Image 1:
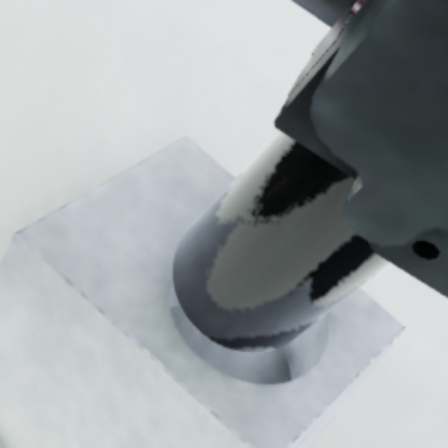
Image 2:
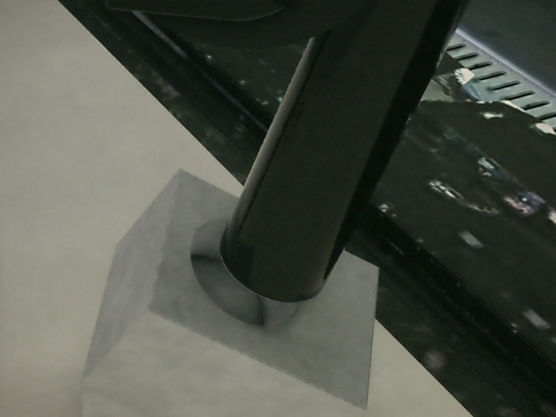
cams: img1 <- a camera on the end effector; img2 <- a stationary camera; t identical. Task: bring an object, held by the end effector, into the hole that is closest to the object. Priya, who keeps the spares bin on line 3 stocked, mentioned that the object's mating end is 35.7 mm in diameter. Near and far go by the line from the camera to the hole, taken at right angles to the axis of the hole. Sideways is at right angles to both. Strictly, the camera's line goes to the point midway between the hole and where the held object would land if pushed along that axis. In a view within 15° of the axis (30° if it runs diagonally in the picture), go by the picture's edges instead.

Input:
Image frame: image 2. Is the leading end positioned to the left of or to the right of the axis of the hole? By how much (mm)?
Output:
5 mm right
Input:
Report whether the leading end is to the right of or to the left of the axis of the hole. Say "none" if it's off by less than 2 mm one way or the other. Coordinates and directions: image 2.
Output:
Right
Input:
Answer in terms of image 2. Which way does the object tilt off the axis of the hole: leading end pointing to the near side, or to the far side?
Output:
Near side
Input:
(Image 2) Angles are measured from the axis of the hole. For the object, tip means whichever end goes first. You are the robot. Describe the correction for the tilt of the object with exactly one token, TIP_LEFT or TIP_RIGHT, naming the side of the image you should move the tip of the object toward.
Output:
TIP_LEFT
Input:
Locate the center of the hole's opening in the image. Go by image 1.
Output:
(251, 312)
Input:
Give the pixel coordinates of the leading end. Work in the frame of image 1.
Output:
(243, 281)
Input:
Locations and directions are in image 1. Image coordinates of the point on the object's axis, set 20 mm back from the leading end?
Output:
(279, 248)
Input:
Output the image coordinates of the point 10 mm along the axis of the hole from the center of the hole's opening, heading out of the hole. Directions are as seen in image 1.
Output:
(267, 286)
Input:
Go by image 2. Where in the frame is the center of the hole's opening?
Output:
(246, 270)
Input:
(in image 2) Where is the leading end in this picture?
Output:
(271, 265)
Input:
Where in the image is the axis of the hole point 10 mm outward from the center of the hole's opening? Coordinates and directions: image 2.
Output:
(262, 253)
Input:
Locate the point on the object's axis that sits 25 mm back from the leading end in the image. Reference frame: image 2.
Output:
(300, 205)
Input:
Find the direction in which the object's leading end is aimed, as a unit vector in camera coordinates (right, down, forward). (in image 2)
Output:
[-0.34, 0.74, 0.58]
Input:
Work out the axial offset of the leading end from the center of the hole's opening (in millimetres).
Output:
7
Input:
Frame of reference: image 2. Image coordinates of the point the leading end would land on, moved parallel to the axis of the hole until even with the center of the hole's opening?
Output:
(261, 276)
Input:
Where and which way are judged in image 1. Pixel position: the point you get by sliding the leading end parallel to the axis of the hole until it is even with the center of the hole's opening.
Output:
(233, 298)
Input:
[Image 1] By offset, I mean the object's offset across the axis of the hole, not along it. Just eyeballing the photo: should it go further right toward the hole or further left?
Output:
It should go further right.
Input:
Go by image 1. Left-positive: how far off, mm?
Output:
5 mm
